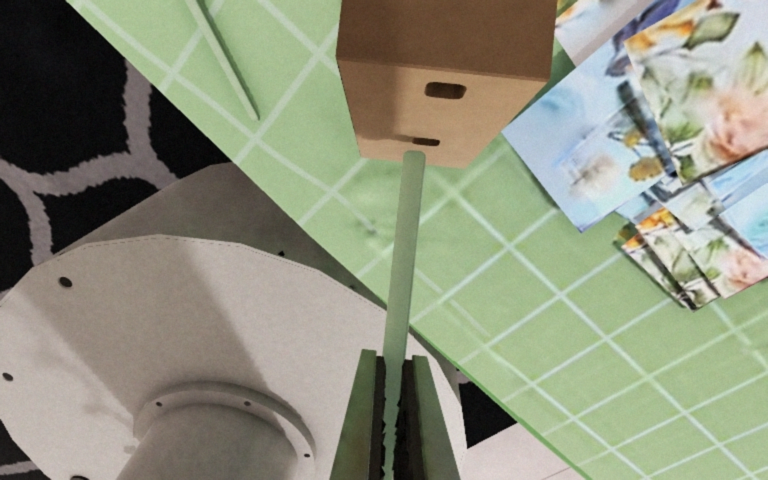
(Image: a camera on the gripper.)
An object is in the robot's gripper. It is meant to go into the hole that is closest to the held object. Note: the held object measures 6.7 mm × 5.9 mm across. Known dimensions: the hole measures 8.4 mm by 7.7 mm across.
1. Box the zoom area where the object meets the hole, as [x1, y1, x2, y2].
[320, 110, 480, 270]
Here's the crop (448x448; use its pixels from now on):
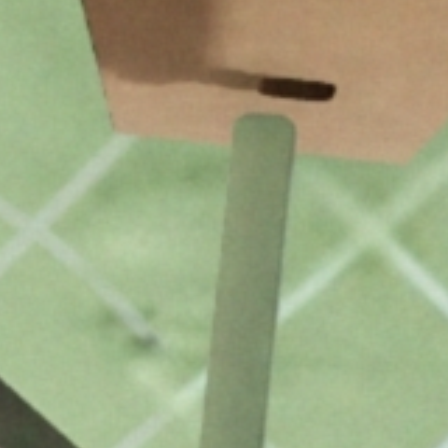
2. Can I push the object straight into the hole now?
No. Swing the object's tail end 10.8° away from the camera, pivoting on its leading end. Turn it 9.5° clockwise, as seen from its tail end. Shift the object 2.9 mm right and 1.7 mm away from the camera. Then slide it straight in.
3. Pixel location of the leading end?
(266, 122)
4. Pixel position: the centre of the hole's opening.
(296, 89)
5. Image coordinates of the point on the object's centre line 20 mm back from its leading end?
(248, 299)
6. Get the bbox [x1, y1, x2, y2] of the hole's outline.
[257, 77, 337, 101]
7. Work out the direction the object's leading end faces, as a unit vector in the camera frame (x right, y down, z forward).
[0.11, -0.97, 0.22]
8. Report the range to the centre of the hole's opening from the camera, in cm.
12.4 cm
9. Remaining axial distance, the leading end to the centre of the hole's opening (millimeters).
4.4 mm
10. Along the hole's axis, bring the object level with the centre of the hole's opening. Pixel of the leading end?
(270, 82)
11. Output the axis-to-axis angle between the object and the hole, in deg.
10.8
